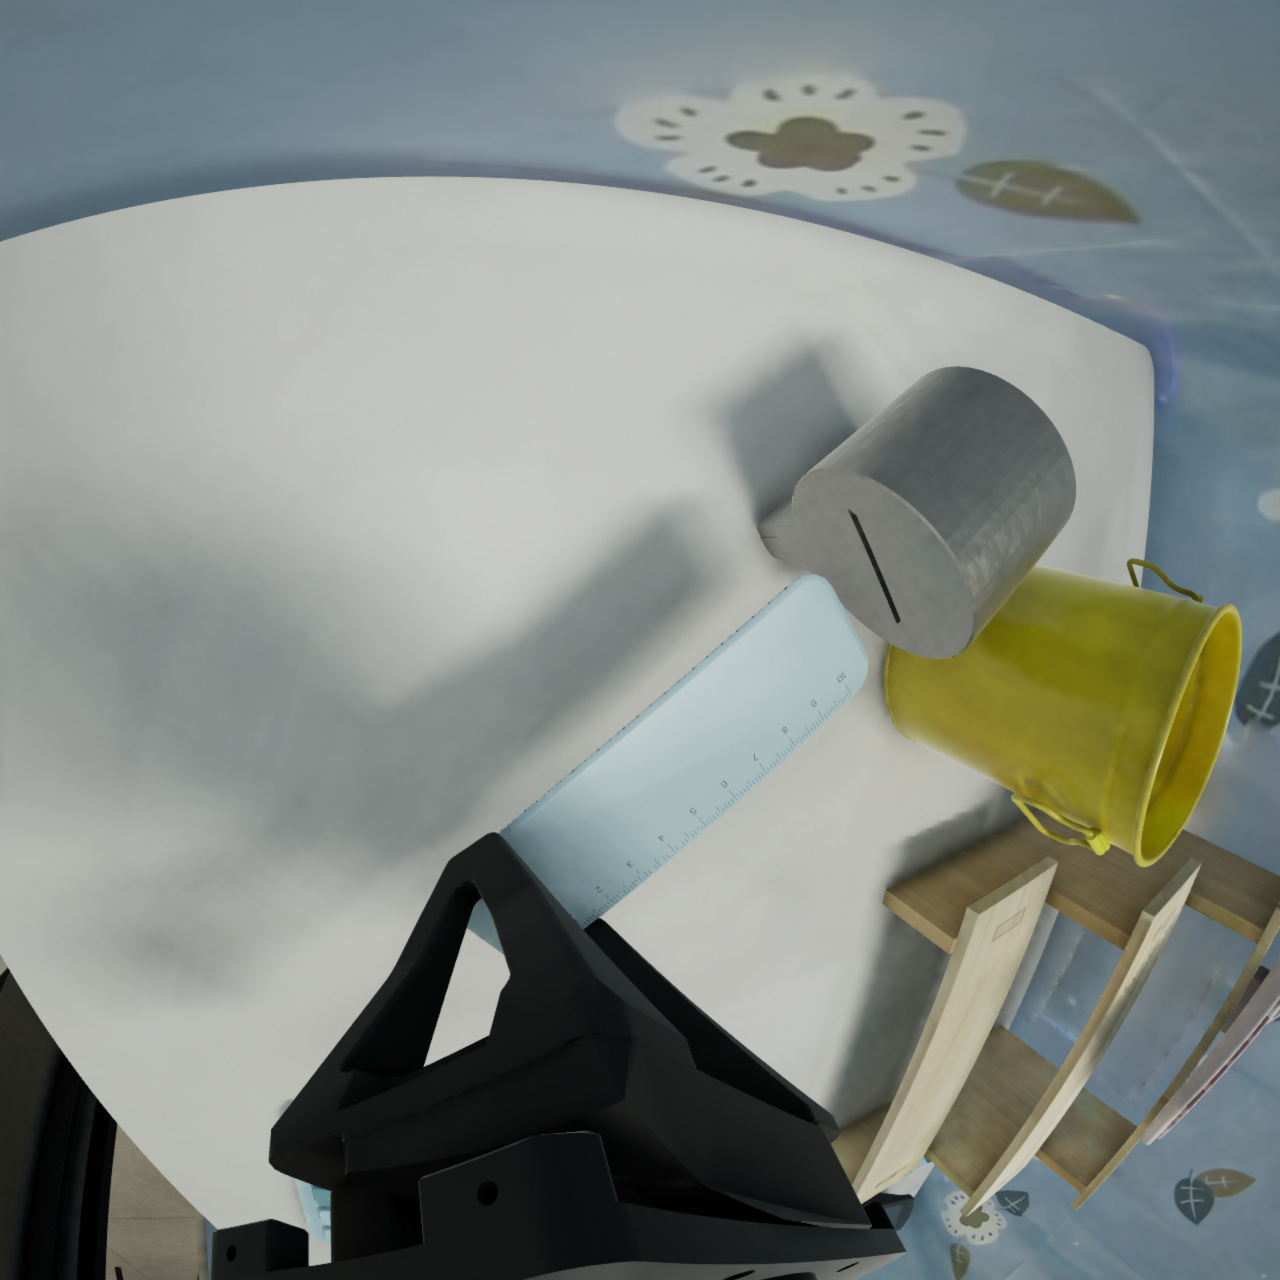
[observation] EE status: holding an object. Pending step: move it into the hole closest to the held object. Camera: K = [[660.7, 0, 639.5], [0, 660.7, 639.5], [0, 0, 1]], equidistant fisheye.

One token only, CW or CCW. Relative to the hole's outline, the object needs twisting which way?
CW
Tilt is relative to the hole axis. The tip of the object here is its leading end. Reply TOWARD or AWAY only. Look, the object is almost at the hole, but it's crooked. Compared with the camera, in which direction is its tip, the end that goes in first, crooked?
TOWARD
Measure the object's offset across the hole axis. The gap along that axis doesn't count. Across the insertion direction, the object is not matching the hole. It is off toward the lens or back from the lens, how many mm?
Toward the lens, 4.0 mm.
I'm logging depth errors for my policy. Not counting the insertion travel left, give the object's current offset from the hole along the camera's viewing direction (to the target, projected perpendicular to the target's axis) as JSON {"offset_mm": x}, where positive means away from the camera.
{"offset_mm": -4.0}
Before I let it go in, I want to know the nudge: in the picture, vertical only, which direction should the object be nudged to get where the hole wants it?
Up
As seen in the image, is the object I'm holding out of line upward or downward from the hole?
downward
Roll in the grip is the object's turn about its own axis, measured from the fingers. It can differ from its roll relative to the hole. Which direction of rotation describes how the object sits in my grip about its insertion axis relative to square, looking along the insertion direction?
Counterclockwise
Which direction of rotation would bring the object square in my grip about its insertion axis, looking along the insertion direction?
Clockwise
